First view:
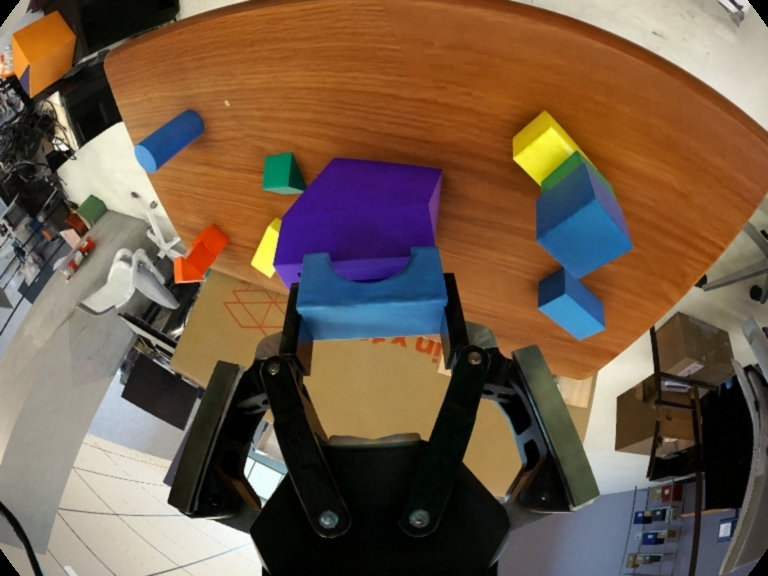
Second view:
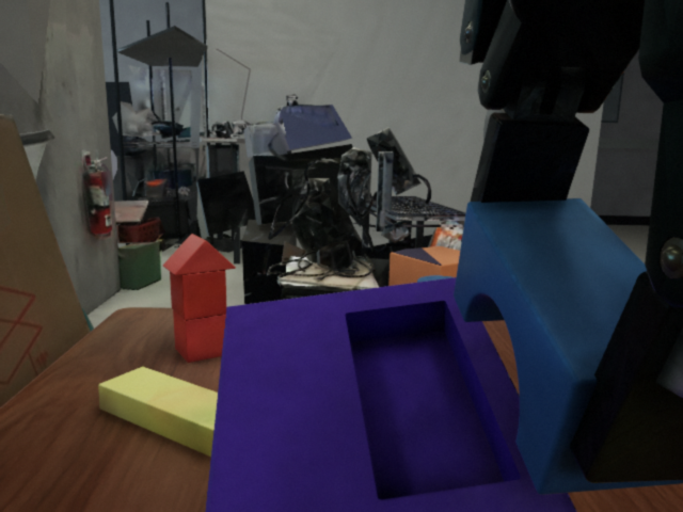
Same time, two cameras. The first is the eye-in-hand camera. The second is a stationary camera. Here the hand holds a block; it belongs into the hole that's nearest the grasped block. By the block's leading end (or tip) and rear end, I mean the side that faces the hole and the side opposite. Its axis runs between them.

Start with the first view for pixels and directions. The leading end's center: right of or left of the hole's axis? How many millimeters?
right, 8.3 mm

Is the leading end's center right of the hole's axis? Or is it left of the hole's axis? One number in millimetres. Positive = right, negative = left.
+8.3

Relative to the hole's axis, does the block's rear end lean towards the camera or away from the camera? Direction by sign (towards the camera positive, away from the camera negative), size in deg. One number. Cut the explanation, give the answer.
+5

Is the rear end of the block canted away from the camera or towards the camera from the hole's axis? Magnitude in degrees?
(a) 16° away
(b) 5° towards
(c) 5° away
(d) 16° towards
b

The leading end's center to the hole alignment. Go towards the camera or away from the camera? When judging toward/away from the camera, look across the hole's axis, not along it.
away

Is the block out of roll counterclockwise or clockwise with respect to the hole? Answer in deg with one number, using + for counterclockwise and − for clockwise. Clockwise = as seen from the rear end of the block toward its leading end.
-1

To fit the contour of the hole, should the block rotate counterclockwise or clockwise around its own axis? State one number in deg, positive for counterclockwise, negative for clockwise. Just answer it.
+1
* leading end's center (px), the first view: (372, 269)
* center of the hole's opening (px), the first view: (356, 283)
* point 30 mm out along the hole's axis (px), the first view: (356, 332)
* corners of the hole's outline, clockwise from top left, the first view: (296, 272), (411, 264), (411, 293), (311, 299)
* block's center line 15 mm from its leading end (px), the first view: (373, 295)
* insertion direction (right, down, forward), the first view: [-0.03, -0.86, 0.51]
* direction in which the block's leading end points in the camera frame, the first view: [-0.03, -0.81, 0.58]
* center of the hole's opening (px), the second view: (417, 381)
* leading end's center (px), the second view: (548, 373)
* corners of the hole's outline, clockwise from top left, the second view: (344, 313), (445, 300), (522, 479), (378, 500)
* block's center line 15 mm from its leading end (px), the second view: (563, 322)
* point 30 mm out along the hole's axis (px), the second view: (417, 286)
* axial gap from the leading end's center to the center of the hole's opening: 9.6 mm
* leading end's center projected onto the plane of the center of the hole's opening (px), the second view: (543, 402)
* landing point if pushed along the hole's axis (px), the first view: (372, 253)

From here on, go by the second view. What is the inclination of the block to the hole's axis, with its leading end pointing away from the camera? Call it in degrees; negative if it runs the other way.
-2

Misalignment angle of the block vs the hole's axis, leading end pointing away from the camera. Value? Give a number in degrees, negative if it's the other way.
-2
